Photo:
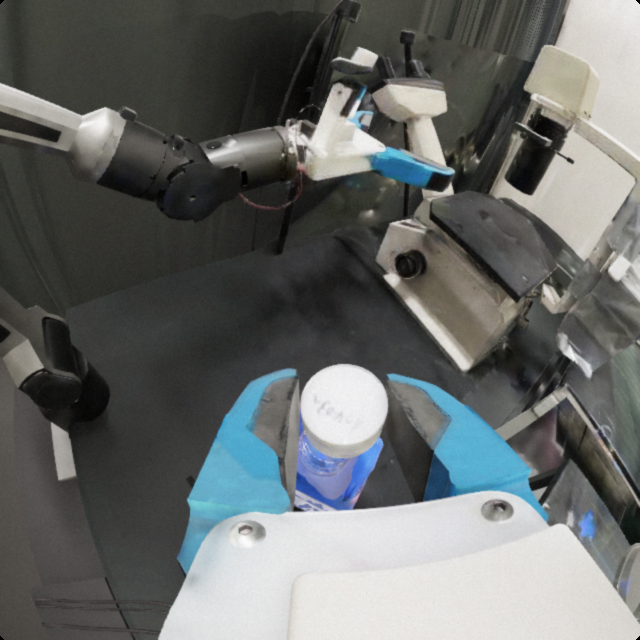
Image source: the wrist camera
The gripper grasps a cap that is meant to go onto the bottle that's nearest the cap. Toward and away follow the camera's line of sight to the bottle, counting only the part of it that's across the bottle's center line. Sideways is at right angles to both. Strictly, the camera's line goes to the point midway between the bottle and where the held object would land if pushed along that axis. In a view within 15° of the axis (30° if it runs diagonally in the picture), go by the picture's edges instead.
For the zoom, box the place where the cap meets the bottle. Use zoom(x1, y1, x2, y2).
zoom(280, 370, 400, 490)
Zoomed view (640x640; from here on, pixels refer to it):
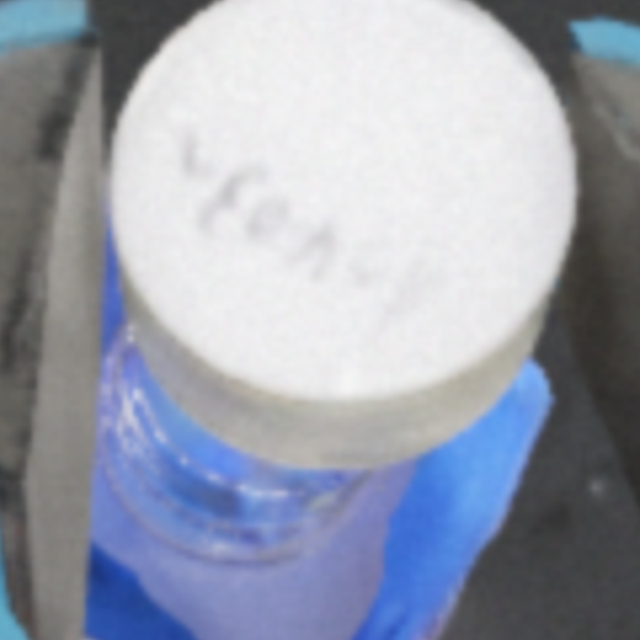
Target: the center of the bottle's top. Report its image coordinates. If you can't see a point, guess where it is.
(274, 358)
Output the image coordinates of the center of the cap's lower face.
(336, 261)
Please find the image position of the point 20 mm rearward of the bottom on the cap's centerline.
(341, 189)
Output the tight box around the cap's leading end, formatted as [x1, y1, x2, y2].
[122, 66, 550, 471]
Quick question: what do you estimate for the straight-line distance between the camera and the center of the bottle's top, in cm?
18.9 cm
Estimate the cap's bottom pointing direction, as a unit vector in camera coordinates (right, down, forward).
[0.05, 0.59, 0.81]
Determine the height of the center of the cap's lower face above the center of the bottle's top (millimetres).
33 mm
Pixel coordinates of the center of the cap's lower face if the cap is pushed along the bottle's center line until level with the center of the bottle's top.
(274, 357)
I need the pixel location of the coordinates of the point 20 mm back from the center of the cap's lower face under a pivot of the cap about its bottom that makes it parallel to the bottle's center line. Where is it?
(386, 182)
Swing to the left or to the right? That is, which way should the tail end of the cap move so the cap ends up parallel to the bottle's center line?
right
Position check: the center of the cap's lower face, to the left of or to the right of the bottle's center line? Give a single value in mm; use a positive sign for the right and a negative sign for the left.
0
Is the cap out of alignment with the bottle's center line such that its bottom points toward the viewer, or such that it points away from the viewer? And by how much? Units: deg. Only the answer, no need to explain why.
away, 7 deg
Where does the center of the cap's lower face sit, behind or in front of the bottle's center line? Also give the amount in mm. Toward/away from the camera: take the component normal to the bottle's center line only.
0 mm
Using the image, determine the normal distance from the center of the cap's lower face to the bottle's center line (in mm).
0 mm
